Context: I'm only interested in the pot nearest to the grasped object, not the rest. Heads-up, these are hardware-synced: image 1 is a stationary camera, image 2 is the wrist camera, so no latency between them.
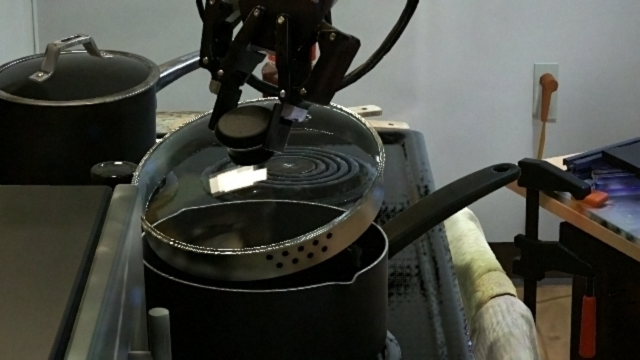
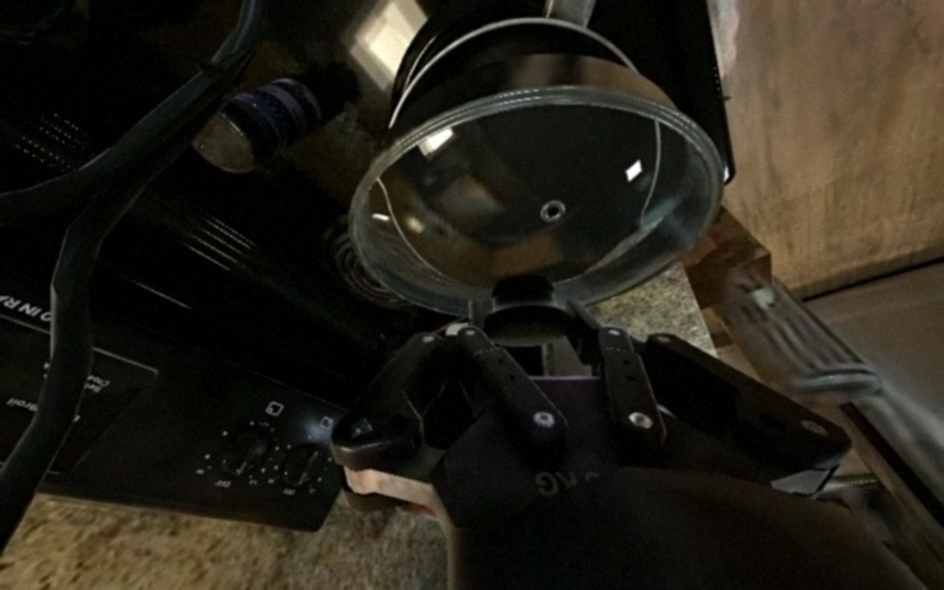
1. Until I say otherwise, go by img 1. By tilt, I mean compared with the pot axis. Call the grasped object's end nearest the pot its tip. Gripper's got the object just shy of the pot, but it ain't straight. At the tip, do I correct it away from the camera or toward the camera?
Toward

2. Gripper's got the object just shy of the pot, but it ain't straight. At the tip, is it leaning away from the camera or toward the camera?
Away

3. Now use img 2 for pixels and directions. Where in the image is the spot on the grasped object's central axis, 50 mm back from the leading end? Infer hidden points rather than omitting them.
[522, 289]

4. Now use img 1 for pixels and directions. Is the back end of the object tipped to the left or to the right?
left

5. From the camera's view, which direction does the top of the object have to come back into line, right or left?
Right

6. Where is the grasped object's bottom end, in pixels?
[263, 201]

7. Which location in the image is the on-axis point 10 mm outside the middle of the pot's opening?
[262, 231]

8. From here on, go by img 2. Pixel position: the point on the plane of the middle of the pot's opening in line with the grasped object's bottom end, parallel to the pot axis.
[514, 200]

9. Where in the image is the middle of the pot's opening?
[513, 201]

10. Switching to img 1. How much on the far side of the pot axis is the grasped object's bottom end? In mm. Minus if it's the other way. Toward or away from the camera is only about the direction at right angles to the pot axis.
0

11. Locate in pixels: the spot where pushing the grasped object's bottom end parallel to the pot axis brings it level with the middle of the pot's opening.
[263, 243]

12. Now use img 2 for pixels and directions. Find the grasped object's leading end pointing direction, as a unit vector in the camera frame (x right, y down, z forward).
[0.00, -0.90, 0.43]

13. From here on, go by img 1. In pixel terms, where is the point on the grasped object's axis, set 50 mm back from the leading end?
[252, 151]

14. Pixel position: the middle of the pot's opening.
[262, 243]

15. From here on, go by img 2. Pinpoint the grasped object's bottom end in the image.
[516, 225]
